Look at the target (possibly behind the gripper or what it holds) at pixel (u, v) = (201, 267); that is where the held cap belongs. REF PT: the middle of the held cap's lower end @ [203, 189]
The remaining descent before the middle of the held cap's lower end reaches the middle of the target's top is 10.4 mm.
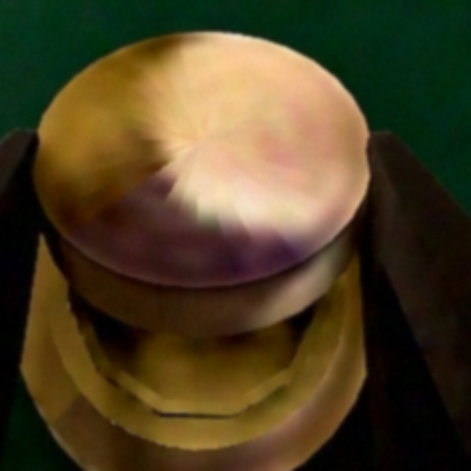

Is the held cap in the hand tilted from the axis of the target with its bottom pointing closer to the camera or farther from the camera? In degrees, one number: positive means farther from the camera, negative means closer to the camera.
-21
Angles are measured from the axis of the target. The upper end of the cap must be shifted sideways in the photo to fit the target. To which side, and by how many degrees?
Right, 12°
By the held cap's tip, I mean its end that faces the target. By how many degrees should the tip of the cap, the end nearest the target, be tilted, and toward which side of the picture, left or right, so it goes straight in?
12° to the left
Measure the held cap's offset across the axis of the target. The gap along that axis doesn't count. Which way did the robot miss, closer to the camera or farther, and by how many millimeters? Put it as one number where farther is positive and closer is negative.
+6 mm
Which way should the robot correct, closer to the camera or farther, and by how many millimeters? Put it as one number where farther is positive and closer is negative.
-6 mm
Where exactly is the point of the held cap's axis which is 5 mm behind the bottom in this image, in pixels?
[202, 160]
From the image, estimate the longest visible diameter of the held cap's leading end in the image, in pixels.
327
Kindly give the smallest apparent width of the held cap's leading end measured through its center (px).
258
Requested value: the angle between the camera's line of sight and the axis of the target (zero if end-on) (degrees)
14
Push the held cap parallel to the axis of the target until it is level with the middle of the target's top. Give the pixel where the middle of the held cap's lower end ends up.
[196, 213]
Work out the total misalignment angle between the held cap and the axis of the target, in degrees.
25
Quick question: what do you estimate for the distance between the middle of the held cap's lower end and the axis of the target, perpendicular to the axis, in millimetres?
7
